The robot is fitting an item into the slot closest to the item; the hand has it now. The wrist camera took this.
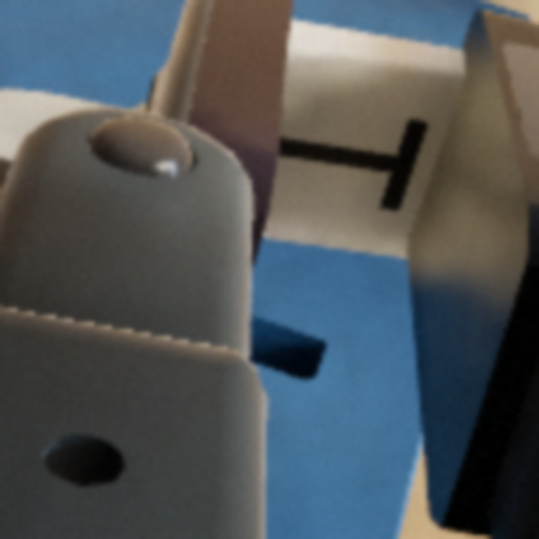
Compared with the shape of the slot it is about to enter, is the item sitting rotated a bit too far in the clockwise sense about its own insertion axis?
No
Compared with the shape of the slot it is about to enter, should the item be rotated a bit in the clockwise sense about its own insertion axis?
Yes
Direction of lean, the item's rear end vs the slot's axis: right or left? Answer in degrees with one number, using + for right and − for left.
-1
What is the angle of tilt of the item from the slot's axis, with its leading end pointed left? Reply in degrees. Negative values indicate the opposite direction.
-1
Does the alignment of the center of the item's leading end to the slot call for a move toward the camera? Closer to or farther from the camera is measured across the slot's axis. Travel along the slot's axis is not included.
no
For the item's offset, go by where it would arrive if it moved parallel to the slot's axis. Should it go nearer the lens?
No
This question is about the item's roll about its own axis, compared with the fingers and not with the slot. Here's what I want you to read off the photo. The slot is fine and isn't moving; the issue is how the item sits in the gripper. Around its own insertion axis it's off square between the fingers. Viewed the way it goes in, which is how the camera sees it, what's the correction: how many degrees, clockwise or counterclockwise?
7 degrees clockwise
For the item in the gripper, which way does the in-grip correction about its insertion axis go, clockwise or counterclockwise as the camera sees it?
clockwise
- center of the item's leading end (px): (313, 234)
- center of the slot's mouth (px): (213, 324)
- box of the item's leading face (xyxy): [201, 201, 425, 266]
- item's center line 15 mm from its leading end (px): (359, 87)
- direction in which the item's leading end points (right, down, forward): [-0.27, 0.83, 0.49]
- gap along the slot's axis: 16 mm
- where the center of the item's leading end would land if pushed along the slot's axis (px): (268, 373)
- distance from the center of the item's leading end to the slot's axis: 7 mm
